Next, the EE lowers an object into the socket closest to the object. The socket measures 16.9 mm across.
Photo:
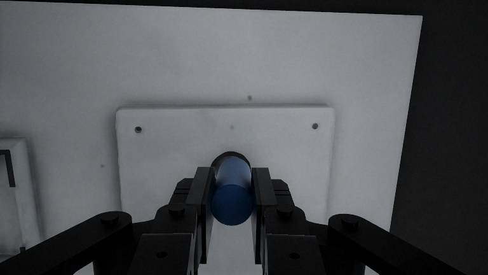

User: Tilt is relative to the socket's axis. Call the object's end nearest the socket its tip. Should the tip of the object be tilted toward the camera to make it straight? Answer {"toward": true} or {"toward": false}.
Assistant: {"toward": true}
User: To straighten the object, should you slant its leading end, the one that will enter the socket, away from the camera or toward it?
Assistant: toward
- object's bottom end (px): [234, 173]
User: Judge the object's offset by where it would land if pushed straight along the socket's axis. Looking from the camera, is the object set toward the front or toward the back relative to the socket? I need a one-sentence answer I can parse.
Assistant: It is set toward the front.
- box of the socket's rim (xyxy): [213, 155, 246, 186]
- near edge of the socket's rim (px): [224, 157]
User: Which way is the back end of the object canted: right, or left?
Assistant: It's canted left.
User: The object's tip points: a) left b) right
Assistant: b
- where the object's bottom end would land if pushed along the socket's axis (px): [231, 166]
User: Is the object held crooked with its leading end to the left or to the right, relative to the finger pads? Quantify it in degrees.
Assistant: right, 1 deg
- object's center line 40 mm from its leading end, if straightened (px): [249, 210]
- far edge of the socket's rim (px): [235, 185]
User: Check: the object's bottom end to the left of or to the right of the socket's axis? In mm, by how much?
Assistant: right, 2 mm
